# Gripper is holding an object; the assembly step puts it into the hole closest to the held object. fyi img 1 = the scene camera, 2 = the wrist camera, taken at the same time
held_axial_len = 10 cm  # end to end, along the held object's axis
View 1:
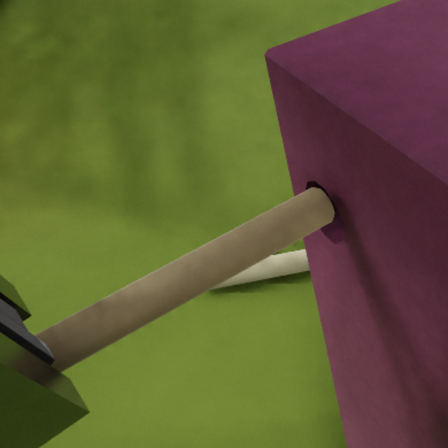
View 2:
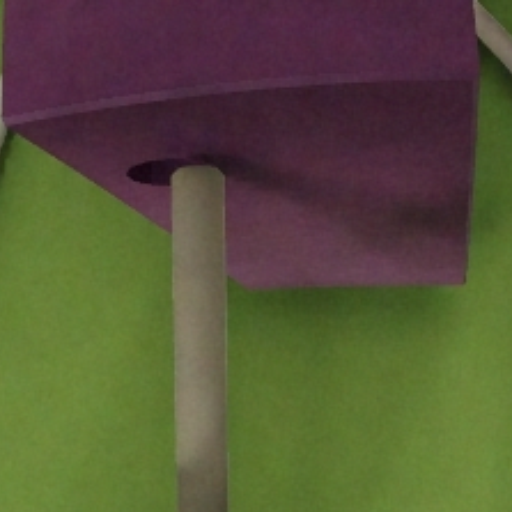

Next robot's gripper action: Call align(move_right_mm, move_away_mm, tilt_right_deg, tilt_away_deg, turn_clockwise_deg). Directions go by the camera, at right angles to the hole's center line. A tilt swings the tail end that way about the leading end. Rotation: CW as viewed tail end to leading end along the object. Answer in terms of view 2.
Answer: align(-1.9, 4.7, 0, -5, 0)
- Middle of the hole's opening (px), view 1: (325, 213)
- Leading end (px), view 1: (325, 202)
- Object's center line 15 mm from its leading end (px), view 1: (199, 271)
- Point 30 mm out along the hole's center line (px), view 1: (62, 341)
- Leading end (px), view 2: (197, 169)
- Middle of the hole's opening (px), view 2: (173, 173)
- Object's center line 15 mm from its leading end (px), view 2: (200, 351)
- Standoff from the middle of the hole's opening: 0.12 cm
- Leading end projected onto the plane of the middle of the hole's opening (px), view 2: (197, 155)
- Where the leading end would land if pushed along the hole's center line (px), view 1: (335, 197)
